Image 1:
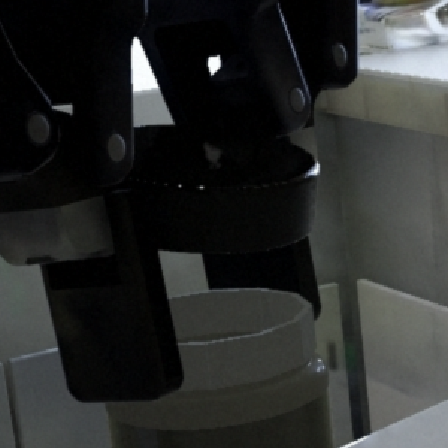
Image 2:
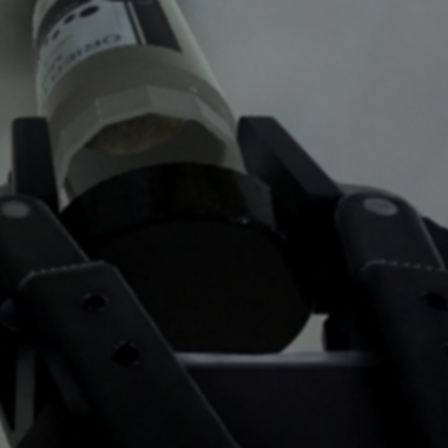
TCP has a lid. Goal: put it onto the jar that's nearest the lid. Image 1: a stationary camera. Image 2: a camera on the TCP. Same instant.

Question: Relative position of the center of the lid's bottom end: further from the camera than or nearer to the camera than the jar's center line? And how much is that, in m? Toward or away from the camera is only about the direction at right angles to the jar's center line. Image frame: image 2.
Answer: 0.0004 m nearer

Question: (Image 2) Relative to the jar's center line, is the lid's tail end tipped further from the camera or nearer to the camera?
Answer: Further

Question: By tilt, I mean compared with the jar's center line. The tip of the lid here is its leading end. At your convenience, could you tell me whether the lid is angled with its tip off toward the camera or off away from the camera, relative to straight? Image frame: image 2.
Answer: Toward

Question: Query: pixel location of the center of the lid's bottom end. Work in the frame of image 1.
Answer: (194, 216)

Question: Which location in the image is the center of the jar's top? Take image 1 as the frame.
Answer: (208, 315)

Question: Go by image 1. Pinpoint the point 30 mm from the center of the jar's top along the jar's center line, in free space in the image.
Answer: (189, 158)

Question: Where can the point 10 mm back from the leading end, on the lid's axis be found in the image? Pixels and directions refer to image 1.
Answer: (196, 163)

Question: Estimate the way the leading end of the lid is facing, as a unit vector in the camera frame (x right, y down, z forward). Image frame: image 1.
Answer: [-0.10, 0.94, 0.34]

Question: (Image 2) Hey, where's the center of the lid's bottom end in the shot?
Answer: (167, 254)

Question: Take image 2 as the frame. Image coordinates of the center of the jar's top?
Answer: (151, 192)

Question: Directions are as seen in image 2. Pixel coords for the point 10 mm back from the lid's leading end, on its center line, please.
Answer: (178, 302)

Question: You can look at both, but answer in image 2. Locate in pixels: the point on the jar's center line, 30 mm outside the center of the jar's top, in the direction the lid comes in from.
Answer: (180, 300)

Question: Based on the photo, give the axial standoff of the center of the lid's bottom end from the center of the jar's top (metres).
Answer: 0.0191

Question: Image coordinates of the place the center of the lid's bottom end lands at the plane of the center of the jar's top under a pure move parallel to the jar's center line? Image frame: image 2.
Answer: (150, 190)

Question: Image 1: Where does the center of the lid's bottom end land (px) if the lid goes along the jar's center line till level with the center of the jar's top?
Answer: (206, 315)

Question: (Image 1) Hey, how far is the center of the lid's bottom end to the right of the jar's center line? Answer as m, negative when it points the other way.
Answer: -0.0004

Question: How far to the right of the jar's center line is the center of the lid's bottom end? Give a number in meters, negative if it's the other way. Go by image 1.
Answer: -0.0004
